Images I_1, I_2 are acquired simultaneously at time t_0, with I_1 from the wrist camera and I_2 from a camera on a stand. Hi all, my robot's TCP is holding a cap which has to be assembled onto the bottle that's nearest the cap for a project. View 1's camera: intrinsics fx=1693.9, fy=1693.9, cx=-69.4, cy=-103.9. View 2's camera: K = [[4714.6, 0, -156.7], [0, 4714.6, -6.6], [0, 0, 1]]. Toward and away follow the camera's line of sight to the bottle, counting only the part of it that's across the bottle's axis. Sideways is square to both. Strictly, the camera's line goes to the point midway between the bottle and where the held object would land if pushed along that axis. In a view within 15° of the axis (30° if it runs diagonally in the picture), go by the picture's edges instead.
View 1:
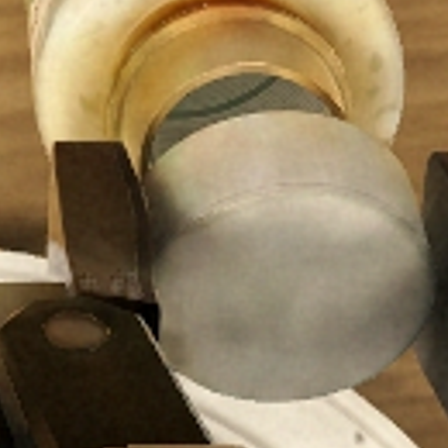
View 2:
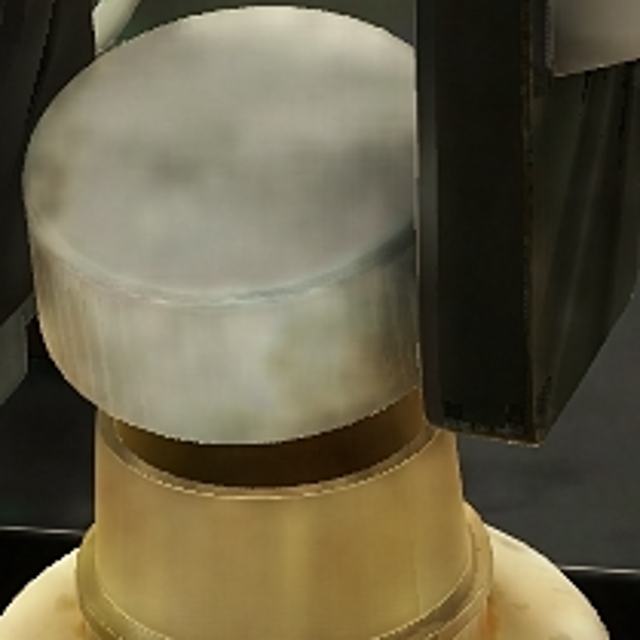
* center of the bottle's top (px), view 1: [248, 165]
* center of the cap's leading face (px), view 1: [268, 221]
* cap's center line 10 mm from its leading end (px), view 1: [287, 293]
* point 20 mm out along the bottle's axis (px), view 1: [282, 255]
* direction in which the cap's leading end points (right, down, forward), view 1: [0.00, -0.50, 0.87]
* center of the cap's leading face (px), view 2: [262, 287]
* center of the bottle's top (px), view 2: [272, 402]
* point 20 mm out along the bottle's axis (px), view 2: [252, 118]
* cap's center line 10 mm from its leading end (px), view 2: [241, 167]
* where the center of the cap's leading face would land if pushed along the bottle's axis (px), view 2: [271, 417]
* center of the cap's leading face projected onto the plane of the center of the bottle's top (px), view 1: [253, 181]
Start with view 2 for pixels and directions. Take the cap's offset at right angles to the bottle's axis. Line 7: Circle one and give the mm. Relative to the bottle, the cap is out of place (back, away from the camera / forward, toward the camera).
Forward, toward the camera, 1.8 mm
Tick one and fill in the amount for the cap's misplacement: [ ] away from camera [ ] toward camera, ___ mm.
Toward camera, 1.8 mm
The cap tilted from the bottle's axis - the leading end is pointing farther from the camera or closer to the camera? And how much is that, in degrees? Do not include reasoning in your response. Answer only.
farther, 15°
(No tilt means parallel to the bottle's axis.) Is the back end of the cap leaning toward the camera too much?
Yes
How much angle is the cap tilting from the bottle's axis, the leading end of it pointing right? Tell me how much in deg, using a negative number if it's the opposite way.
4
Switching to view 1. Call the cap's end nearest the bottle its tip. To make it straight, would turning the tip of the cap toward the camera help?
No
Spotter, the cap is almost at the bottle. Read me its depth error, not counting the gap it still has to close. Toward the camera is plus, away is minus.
-1.8 mm
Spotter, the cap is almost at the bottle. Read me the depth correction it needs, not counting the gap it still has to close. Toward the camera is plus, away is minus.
+1.8 mm
